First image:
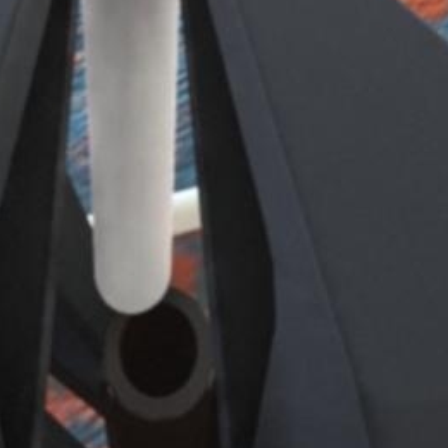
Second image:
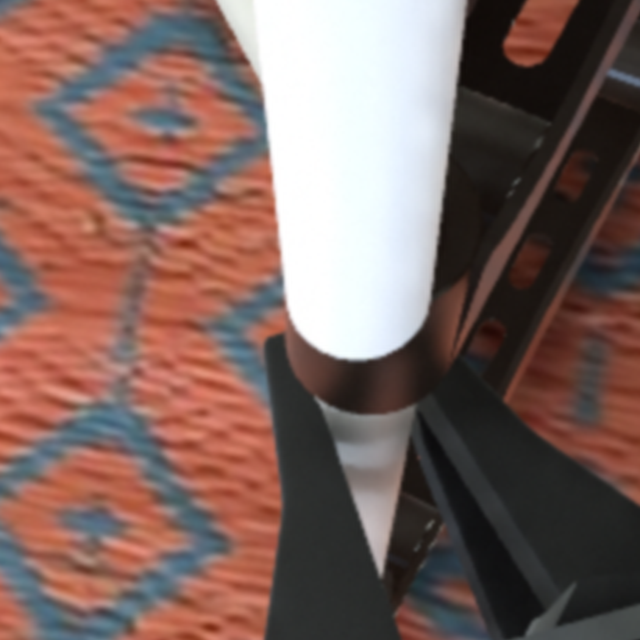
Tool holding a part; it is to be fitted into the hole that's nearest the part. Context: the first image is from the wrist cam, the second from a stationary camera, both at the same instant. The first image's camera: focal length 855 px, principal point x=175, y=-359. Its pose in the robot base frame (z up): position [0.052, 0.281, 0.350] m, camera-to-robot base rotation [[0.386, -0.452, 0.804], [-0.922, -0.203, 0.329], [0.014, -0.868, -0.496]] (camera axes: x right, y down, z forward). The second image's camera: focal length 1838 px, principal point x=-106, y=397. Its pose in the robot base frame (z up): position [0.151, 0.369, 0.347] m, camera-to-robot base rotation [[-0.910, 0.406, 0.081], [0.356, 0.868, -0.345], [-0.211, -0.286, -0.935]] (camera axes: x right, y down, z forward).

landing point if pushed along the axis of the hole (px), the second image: x=356, y=314
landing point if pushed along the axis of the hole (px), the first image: x=133, y=287
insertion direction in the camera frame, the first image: [-0.01, 0.87, 0.50]
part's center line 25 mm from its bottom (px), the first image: x=132, y=187
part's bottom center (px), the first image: x=132, y=269

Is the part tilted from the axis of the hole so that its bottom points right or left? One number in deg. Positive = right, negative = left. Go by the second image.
1
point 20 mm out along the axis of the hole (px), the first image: x=159, y=290

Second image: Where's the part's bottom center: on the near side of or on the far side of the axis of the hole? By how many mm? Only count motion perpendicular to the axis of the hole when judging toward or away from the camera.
10 mm to the near side

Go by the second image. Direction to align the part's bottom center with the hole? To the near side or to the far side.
far side

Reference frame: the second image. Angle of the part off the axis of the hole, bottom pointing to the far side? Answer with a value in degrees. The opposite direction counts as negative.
1
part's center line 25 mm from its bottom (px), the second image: x=358, y=195
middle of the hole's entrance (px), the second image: x=382, y=220
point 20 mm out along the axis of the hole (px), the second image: x=390, y=136
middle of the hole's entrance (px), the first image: x=158, y=348
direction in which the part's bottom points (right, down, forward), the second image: [0.23, 0.27, 0.93]
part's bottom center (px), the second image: x=357, y=292
